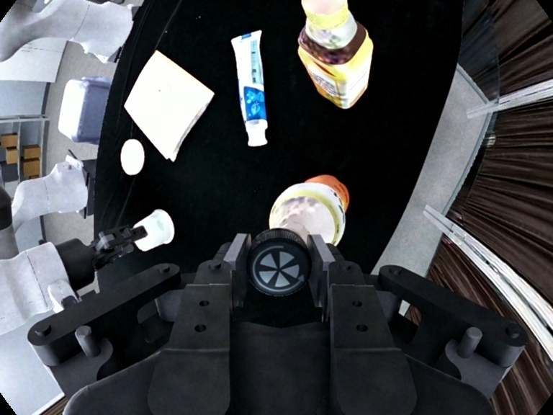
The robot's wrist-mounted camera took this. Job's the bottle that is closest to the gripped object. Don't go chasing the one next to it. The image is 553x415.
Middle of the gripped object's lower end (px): (278, 255)
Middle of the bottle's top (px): (288, 245)
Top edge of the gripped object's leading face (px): (278, 227)
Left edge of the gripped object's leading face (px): (248, 255)
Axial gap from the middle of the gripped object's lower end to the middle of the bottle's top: 28.8 mm
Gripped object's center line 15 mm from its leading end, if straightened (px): (268, 268)
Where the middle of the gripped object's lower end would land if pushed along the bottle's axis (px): (292, 238)
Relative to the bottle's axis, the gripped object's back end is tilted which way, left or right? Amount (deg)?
Right, 19°
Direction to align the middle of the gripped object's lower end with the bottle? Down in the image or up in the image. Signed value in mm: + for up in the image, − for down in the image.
-5.2
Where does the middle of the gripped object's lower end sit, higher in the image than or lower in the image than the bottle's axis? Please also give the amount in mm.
Higher, 5.2 mm
